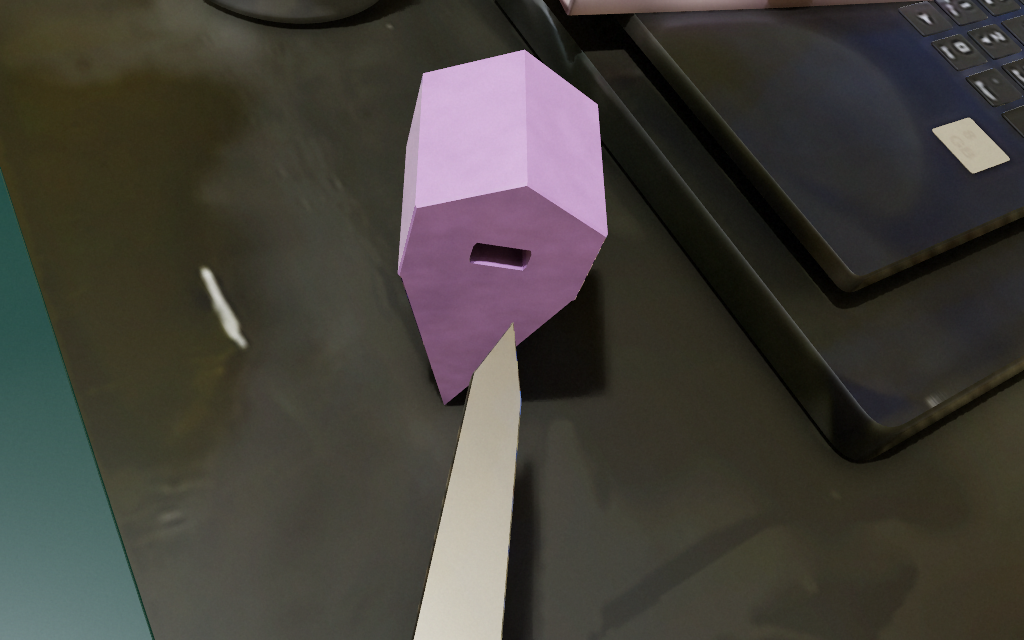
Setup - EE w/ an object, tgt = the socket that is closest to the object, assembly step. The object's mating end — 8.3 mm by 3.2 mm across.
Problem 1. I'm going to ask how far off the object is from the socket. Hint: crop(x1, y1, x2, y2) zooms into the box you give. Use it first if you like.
crop(390, 190, 690, 490)
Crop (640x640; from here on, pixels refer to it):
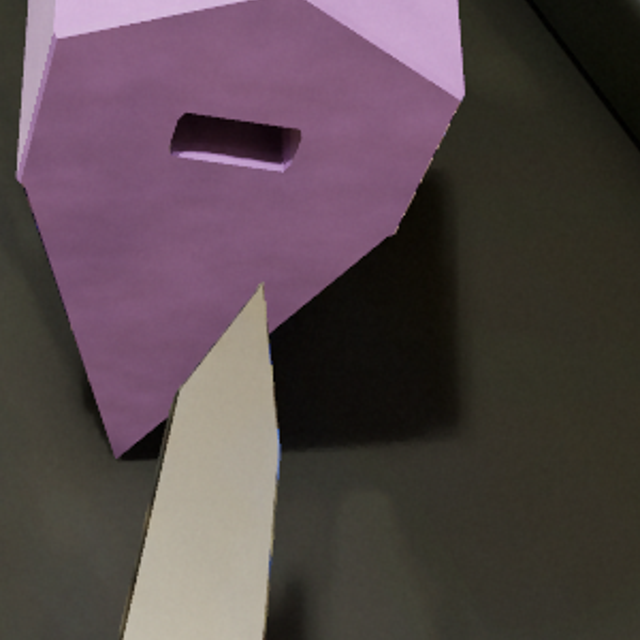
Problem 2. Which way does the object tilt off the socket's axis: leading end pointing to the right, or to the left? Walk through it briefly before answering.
Leading end at (259, 288)
20 mm back along its center line: (210, 485)
If it were straight, that would be at (261, 491)
The difference has a component of 50.3 px to the left
At about 12.33 px/mm, that's 50.3 / 12.33 = 4.1 mm
Its tail end leans asin(4.1 / 20) = 12° that way, so its leading end points to the right
=> Right
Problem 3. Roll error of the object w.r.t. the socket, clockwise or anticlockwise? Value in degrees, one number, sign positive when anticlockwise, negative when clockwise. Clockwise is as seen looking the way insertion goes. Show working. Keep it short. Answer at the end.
Across its leading end, its midline runs from (252, 286) to (266, 290)
Matched to the socket, that would run from (253, 286) to (266, 290)
So it's rolled about 2° anticlockwise
=> 2
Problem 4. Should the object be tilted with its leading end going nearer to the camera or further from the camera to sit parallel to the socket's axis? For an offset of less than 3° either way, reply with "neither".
neither
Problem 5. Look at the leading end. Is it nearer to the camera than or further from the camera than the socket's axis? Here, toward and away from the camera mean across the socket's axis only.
Nearer
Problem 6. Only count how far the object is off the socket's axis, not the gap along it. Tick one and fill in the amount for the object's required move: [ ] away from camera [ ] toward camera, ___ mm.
Away from camera, 3.2 mm
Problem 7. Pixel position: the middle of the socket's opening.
(235, 142)
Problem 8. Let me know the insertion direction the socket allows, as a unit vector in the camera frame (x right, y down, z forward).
[-0.01, -0.82, 0.57]
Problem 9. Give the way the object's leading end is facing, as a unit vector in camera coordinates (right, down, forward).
[0.20, -0.80, 0.57]
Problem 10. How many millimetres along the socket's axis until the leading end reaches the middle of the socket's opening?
18.5 mm
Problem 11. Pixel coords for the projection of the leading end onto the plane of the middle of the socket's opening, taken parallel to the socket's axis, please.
(258, 120)
